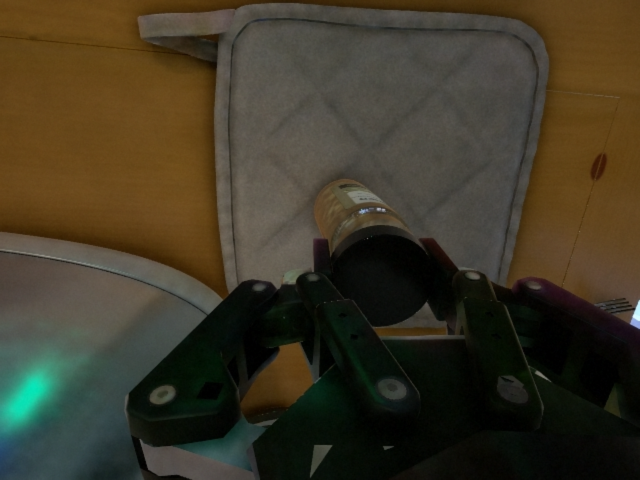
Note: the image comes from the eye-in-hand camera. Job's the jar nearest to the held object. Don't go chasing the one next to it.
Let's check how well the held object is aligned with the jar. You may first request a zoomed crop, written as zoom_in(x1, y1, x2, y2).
zoom_in(290, 170, 470, 350)
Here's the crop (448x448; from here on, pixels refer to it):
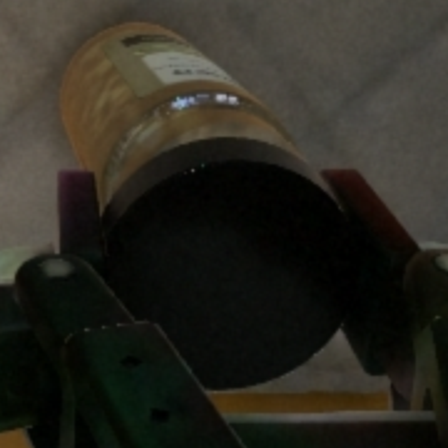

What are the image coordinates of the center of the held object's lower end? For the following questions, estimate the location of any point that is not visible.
(218, 252)

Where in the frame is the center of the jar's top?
(221, 218)

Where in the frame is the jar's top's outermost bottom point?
(216, 308)

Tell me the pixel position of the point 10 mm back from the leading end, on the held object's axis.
(228, 281)

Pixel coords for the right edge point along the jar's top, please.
(318, 213)

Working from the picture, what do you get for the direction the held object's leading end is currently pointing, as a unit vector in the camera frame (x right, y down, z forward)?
[-0.02, -0.39, 0.92]

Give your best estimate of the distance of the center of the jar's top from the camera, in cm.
16.5 cm

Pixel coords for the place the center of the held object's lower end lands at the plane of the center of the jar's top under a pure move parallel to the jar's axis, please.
(209, 239)

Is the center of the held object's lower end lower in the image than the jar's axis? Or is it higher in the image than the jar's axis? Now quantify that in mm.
4.0 mm lower

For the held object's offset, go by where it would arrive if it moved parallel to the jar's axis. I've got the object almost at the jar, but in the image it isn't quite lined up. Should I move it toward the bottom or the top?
top

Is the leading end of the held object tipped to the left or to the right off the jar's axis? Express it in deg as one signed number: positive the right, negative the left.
6.2

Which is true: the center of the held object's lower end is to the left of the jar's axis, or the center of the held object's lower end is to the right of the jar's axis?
left

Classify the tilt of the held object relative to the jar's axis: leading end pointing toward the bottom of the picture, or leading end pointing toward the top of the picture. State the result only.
up

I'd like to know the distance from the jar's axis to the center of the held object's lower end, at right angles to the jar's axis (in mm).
4.5
